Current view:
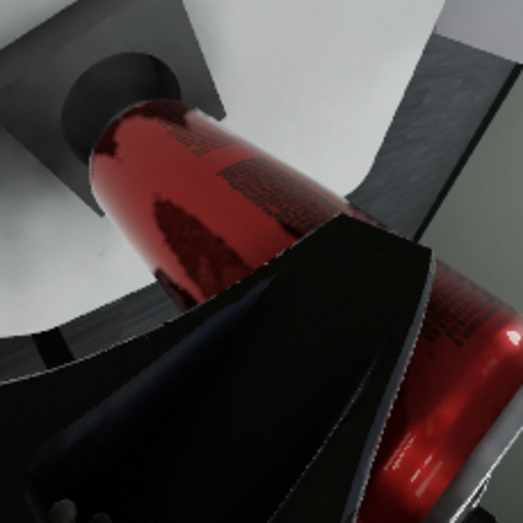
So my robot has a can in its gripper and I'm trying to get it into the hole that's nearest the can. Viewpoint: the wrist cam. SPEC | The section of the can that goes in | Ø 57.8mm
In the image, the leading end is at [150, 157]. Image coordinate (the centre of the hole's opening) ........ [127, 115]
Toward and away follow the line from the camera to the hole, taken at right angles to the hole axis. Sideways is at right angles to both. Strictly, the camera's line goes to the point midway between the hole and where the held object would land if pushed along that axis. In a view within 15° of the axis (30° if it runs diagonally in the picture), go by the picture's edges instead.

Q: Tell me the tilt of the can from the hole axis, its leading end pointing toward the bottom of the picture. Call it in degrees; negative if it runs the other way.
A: 1
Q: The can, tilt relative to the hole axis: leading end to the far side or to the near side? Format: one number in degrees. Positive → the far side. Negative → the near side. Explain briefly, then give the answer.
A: If it were straight, the can would be seen about 44° from end-on
It's seen about 36° from end-on
Its back end leans 44 - 36 = 8° to the near side, so its leading end points to the far side
=> 8
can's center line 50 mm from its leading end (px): [212, 214]
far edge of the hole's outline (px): [160, 148]
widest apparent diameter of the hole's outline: 130 px
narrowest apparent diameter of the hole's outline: 107 px
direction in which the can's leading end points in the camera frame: [-0.60, -0.45, 0.66]
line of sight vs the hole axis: 38°
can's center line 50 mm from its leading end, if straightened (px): [219, 224]
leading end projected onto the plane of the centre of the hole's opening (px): [119, 127]
